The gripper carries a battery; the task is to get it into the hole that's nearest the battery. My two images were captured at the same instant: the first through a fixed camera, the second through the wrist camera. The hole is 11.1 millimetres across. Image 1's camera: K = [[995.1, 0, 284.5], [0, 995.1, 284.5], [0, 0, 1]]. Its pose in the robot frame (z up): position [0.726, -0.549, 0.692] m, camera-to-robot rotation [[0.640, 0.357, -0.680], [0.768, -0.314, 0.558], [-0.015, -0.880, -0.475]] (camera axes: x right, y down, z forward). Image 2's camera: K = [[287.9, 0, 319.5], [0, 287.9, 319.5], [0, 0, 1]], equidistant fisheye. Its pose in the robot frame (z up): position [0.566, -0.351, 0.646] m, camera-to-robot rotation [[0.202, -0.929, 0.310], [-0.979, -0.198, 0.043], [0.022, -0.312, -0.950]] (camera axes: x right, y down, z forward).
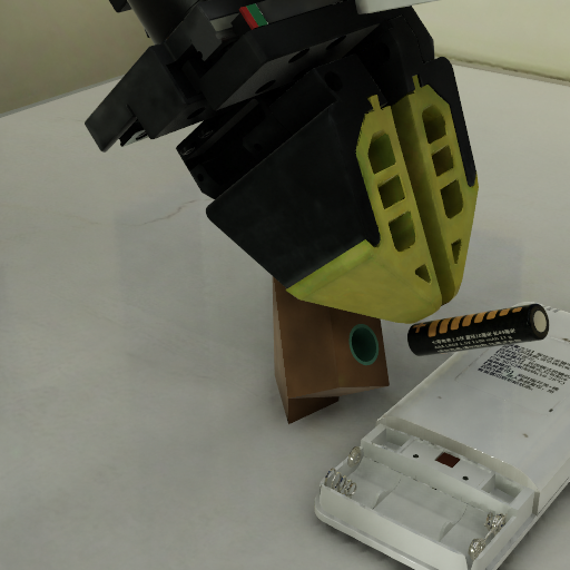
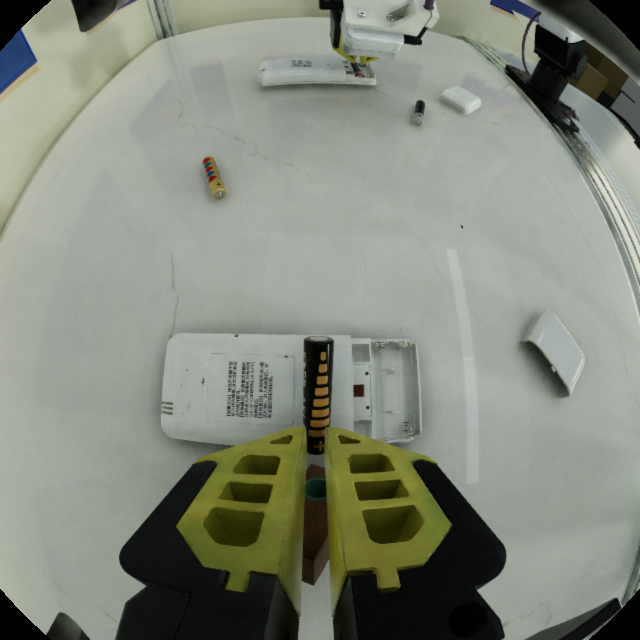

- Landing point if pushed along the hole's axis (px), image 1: (369, 351)
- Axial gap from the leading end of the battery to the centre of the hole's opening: 19.3 mm
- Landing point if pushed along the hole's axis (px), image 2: (315, 483)
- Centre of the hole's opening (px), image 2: (317, 488)
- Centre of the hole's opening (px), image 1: (364, 344)
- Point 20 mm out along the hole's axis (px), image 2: (318, 453)
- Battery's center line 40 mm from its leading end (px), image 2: (318, 351)
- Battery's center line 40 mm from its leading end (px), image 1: (525, 323)
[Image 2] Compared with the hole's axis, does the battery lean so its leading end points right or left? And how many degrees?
Left, 1 deg
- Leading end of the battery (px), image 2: (315, 450)
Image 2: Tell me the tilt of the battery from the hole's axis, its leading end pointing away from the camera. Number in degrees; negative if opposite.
-4
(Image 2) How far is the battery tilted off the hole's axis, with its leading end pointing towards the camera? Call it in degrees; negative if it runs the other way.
+4
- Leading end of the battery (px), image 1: (414, 340)
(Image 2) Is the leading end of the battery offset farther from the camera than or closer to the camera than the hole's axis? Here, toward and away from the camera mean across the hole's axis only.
Farther
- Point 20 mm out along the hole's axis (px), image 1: (410, 332)
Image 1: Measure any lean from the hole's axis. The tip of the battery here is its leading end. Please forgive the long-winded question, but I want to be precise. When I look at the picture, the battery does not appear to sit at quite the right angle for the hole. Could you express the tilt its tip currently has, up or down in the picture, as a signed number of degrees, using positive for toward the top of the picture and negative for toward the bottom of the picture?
+4°
